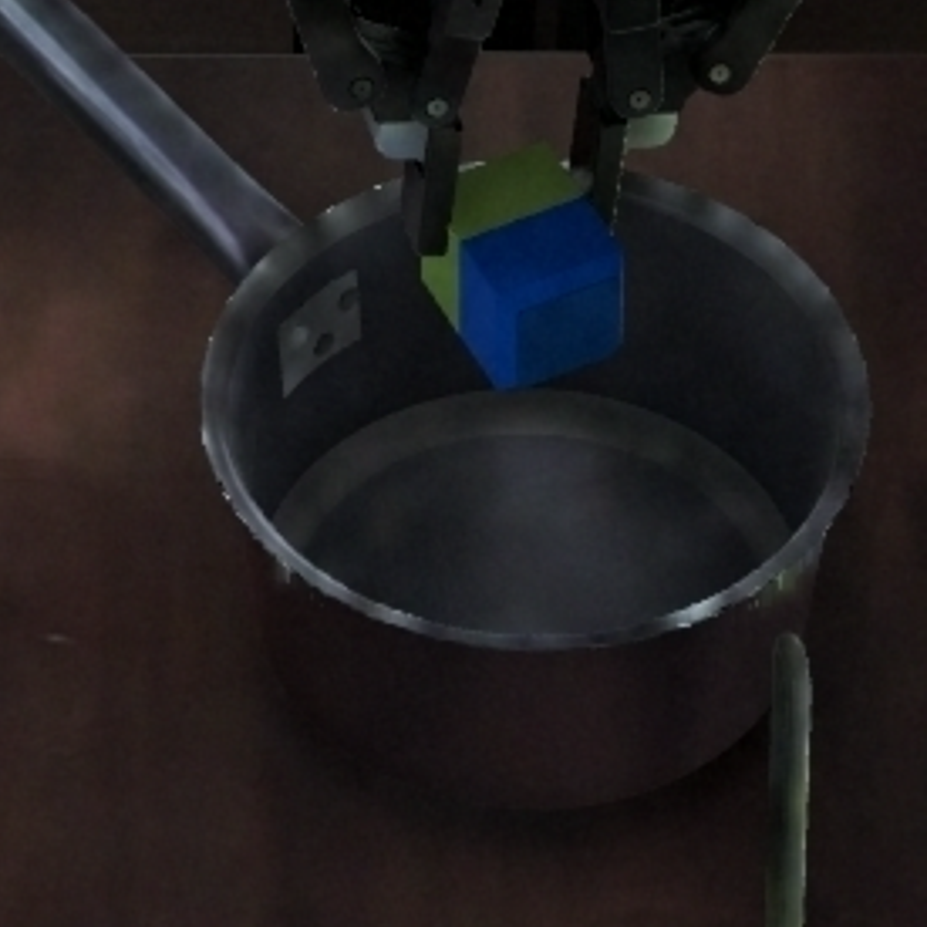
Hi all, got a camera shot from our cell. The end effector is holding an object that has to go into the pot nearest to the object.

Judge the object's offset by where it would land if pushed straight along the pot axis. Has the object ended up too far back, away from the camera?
Yes

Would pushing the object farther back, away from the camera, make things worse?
Yes

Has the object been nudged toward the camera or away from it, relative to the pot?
Away from it

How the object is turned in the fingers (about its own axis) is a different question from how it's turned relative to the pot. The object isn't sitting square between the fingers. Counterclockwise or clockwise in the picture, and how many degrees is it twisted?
Counterclockwise, 16°

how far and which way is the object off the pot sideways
2.7 mm left

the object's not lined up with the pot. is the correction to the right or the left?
to the right
